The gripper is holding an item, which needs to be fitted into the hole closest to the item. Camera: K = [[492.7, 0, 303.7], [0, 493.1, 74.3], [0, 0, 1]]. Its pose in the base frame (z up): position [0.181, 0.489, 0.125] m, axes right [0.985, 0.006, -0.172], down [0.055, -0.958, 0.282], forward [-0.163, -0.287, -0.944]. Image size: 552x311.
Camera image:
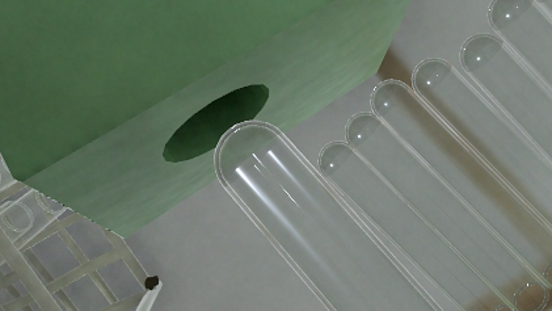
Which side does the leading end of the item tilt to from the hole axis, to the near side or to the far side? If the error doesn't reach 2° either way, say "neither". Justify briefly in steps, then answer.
If it were straight, the item would be seen about 72° from end-on
It's seen about 79° from end-on
Its back end leans 79 - 72 = 7° to the far side, so its leading end points to the near side
Answer: Near side

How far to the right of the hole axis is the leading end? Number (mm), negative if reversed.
+0.6

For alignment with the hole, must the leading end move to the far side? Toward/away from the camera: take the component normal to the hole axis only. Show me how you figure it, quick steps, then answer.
Leading end at [228, 130], hole at [218, 124]
Gap along the axis ≈ 0.8 mm
Pushed straight in, it lands at [225, 126]
Its miss has a component of 5.5 px to the far side
Scale that way ≈ 2.25 px/mm
Offset = 5.5 / 2.25 = 2.4 mm
Answer: No

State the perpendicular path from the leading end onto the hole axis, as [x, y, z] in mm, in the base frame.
[-0.2, 1.2, 2.2]

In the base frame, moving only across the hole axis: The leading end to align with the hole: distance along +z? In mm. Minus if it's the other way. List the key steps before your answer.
Move right ≈ -0.6 mm, along [0.73, 0.48, -0.48]
Move to the far side ≈ -2.5 mm, along [-0.10, -0.61, -0.78]
z: -0.6 × -0.48 + -2.5 × -0.78 = 2.2 mm
Answer: +2.2

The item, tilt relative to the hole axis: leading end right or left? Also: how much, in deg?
7° left

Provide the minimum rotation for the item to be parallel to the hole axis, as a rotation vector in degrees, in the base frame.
[-5, -7, -2]

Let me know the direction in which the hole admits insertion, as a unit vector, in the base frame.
[-0.67, 0.62, -0.40]
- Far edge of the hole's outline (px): [229, 139]
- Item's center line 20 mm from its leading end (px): [321, 236]
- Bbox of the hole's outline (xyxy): [163, 84, 268, 162]
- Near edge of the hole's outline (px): [205, 105]
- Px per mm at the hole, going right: 7.2
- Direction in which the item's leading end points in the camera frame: [-0.68, -0.72, 0.18]
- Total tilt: 9°
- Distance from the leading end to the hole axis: 2.5 mm
